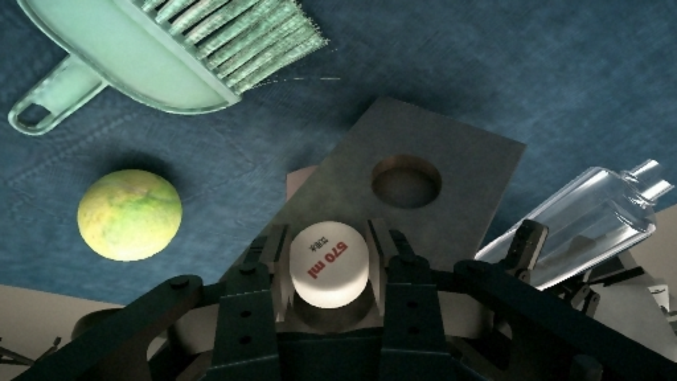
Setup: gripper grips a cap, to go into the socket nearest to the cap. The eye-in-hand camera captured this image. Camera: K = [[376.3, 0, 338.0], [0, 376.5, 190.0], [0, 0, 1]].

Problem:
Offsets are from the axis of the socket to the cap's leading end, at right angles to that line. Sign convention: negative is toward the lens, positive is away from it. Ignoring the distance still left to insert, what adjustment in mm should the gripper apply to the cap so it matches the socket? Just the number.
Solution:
-6
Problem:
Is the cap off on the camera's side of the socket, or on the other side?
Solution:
the other side
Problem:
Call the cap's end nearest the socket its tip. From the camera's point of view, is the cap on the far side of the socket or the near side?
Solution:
The far side
